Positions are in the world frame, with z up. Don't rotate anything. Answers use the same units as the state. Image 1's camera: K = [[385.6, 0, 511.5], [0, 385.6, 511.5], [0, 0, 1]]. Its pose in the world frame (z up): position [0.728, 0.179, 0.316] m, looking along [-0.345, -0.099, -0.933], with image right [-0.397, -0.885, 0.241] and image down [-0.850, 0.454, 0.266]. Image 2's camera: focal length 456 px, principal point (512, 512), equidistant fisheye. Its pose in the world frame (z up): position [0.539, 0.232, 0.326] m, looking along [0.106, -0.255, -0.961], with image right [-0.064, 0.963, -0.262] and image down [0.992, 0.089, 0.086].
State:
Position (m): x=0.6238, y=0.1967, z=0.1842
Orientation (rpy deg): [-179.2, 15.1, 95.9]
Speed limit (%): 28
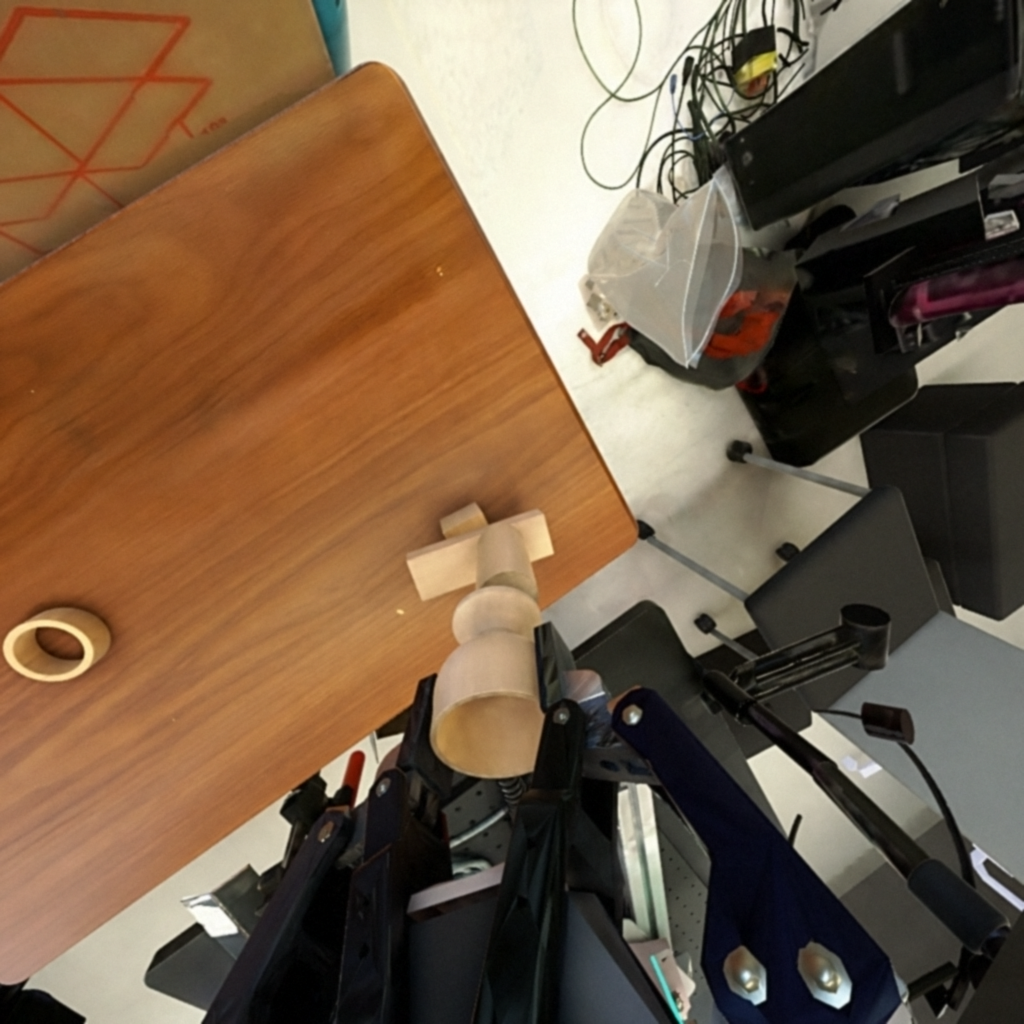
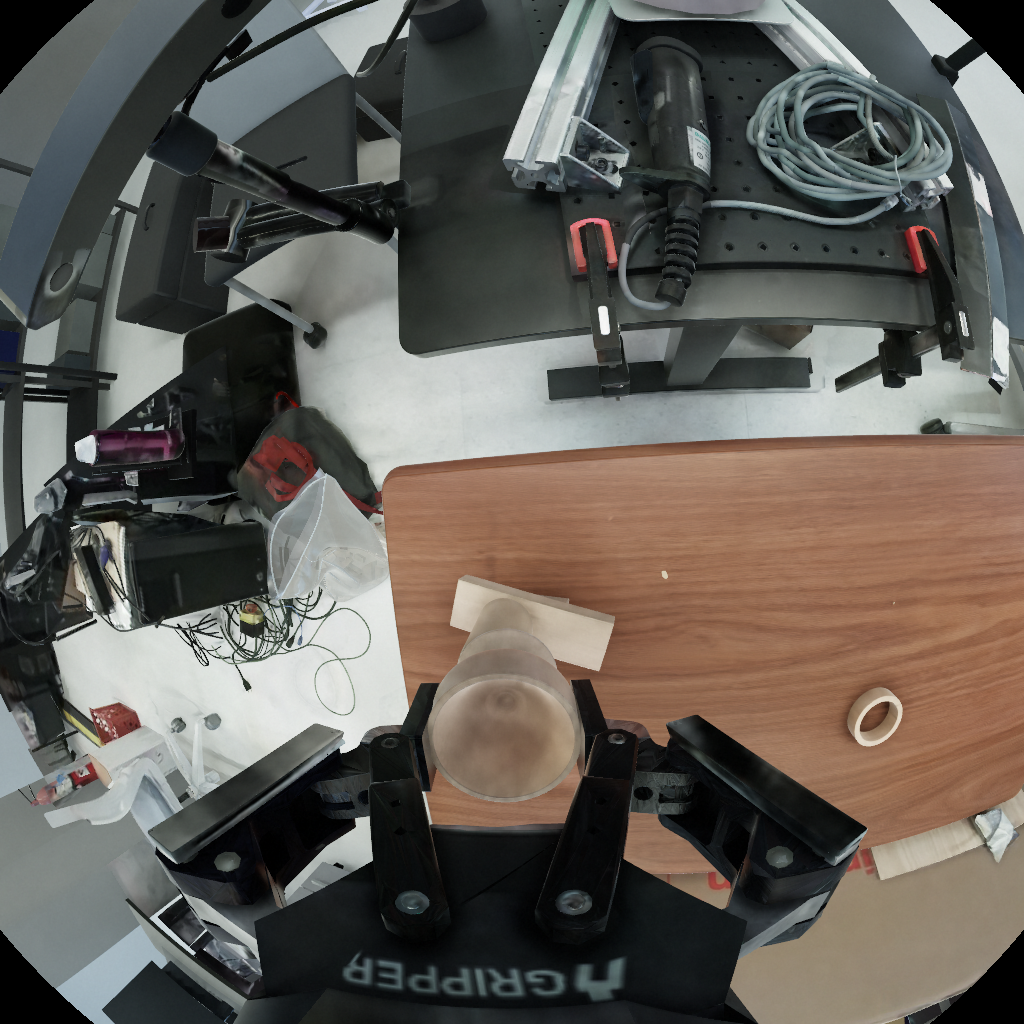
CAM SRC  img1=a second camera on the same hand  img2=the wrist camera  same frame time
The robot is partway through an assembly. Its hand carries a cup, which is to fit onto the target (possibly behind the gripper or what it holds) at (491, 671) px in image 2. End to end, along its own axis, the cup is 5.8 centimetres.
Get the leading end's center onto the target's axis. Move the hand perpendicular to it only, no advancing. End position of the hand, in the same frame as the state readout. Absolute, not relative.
x=0.6268, y=0.1882, z=0.1842
